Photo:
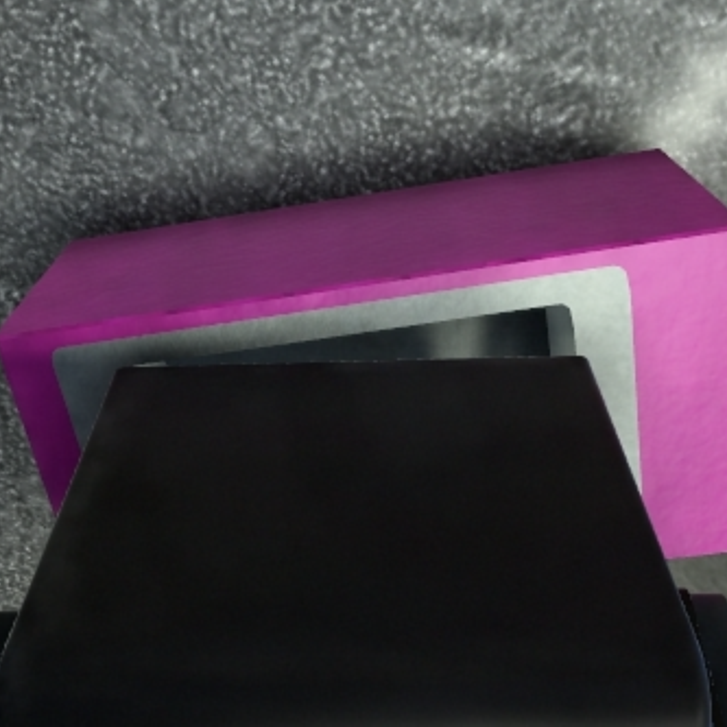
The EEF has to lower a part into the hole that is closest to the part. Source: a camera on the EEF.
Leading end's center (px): (355, 464)
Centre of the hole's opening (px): (357, 448)
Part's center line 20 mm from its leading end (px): (354, 556)
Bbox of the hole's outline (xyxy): [110, 302, 590, 574]
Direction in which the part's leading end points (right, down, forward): [0.02, -0.48, 0.88]
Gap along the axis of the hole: 3.6 mm
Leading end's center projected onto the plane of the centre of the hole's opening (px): (355, 452)
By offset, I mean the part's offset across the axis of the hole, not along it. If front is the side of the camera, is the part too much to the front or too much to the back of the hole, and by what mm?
Too much to the back, 0.8 mm.
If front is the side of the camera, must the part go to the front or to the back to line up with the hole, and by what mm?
To the front, 0.8 mm.
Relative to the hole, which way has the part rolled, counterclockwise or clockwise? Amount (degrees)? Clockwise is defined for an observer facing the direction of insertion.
7° clockwise
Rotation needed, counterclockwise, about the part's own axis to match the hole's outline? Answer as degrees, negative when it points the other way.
7
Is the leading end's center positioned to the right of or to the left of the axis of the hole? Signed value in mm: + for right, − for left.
-0.3
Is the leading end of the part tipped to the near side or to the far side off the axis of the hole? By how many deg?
6° to the near side
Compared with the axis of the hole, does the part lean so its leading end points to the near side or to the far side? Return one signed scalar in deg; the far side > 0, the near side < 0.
-6
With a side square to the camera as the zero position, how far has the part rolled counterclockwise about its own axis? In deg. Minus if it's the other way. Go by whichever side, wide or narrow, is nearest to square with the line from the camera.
2
